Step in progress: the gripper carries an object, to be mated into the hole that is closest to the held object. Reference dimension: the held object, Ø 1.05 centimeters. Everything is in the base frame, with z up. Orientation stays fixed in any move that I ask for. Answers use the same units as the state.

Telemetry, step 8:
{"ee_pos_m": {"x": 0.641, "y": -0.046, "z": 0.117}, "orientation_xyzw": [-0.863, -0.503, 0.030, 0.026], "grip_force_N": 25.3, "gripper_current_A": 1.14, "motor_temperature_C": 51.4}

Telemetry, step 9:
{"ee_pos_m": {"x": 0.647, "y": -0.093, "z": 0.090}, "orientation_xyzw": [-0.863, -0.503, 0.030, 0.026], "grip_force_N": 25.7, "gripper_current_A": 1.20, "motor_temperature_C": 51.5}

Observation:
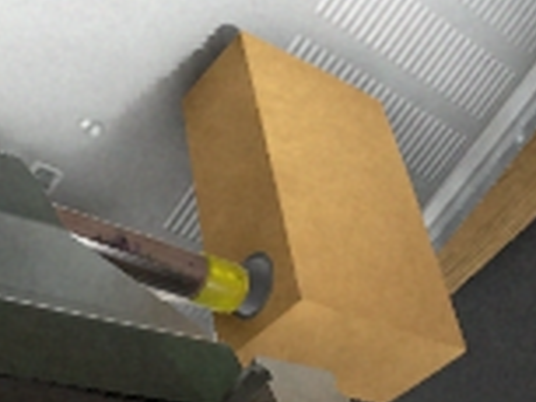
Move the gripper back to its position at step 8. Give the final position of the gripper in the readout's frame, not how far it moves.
{"x": 0.641, "y": -0.046, "z": 0.117}
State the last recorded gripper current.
1.20 A
